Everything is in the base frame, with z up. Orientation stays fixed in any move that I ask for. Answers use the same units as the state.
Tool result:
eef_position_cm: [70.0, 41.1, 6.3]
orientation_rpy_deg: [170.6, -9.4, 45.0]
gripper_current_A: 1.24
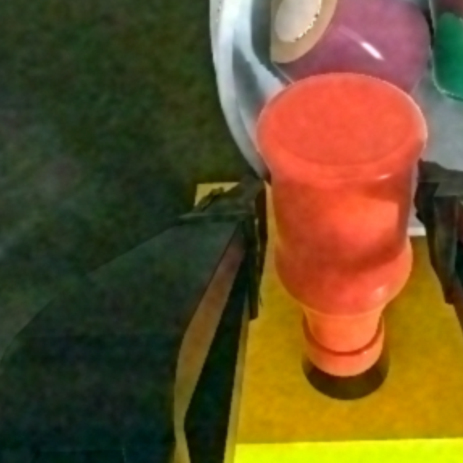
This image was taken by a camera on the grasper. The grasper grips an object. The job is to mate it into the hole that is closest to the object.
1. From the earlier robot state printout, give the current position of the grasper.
[70.0, 41.1, 6.3]
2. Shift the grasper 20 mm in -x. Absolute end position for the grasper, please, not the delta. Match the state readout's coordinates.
[68.0, 41.1, 6.3]
